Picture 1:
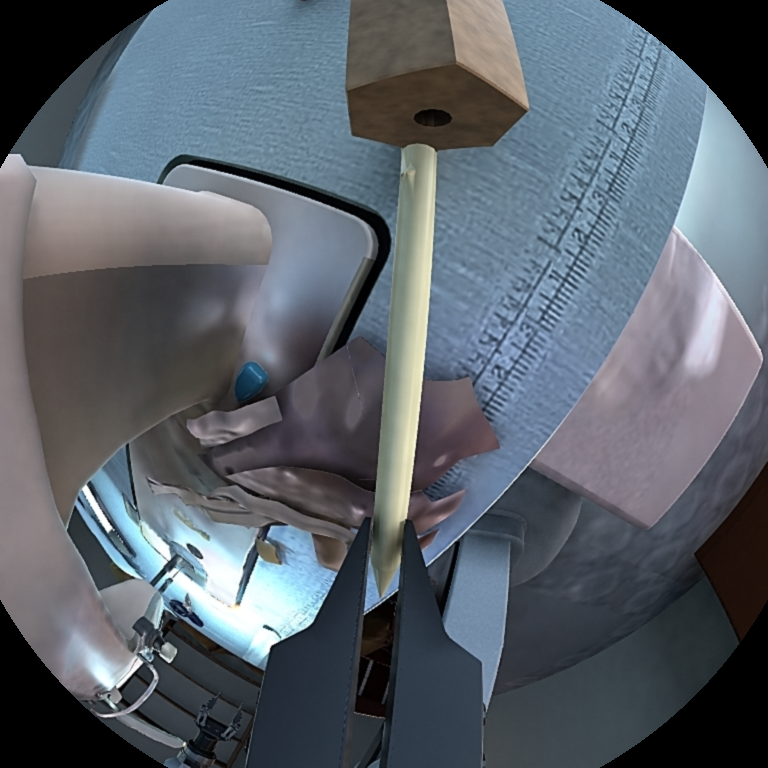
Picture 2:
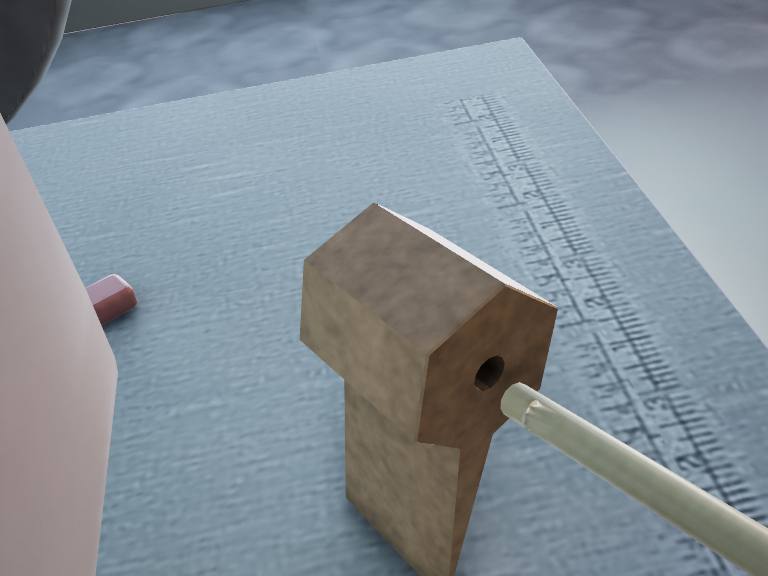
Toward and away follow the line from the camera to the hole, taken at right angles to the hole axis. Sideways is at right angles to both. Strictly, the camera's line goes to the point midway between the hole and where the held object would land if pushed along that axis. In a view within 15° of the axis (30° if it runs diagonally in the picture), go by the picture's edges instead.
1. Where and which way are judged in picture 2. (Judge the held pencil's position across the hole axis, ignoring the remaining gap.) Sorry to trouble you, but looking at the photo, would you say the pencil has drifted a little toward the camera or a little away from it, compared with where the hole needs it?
toward

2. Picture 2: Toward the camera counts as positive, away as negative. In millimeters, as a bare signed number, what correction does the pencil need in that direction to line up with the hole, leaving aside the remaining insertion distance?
-3.9

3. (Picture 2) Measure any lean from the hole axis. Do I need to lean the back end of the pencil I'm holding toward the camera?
No.

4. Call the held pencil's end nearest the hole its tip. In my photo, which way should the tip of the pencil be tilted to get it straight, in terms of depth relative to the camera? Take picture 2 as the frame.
Toward the camera

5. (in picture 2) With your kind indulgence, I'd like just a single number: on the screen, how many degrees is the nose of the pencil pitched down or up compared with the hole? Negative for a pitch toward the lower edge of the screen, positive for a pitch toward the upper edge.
-4°

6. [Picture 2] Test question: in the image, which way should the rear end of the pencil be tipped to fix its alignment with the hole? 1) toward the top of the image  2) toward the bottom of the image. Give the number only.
2
